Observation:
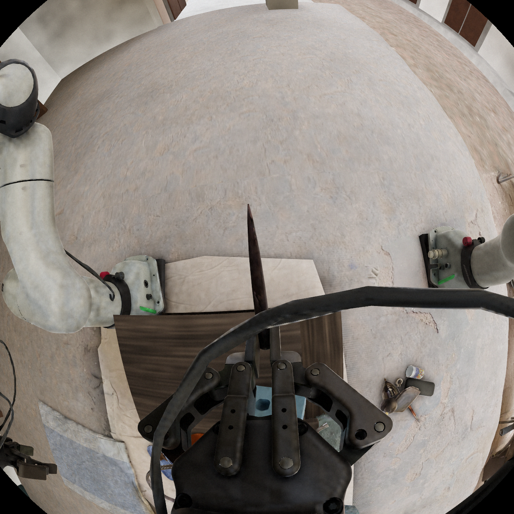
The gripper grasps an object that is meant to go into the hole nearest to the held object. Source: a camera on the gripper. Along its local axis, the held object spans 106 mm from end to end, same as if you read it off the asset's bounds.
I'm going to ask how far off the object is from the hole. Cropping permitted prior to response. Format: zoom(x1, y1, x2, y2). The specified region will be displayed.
zoom(120, 260, 320, 460)
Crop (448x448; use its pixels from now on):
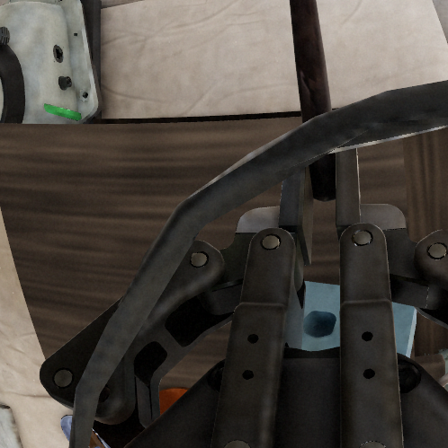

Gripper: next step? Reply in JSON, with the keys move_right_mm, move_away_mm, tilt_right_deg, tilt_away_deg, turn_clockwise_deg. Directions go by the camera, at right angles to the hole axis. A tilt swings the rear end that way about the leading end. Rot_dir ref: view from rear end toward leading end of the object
{"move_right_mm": -10.1, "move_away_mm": 2.0, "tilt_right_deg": 0, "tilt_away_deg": 10, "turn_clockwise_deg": 0}
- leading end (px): (326, 189)
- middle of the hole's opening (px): (319, 323)
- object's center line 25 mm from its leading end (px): (320, 137)
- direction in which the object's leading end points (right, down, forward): [0.11, 0.89, 0.44]
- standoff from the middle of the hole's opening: 7.82 cm
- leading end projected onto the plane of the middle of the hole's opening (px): (343, 323)
